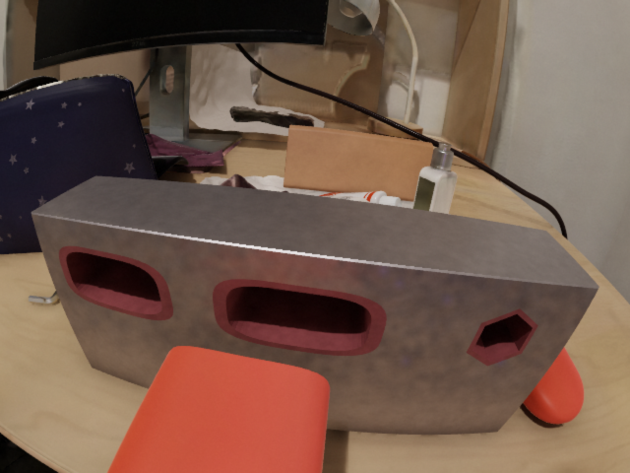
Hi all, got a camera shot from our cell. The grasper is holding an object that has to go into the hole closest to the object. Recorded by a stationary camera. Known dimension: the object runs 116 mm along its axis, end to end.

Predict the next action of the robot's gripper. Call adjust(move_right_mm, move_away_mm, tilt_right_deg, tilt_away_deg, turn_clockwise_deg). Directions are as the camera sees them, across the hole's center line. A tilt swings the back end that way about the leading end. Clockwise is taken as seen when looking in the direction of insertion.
adjust(8.2, -5.0, -1, -1, 0)
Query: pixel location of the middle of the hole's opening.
(296, 321)
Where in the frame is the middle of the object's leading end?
(246, 381)
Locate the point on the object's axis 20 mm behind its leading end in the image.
(224, 453)
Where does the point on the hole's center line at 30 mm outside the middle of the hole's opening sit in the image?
(275, 412)
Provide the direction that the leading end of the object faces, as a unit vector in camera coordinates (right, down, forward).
[0.10, -0.47, 0.87]
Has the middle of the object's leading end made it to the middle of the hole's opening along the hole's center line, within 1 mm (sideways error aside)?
No
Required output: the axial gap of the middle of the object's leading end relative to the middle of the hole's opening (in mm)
21 mm
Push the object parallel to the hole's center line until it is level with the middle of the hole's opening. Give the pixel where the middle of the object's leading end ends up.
(265, 325)
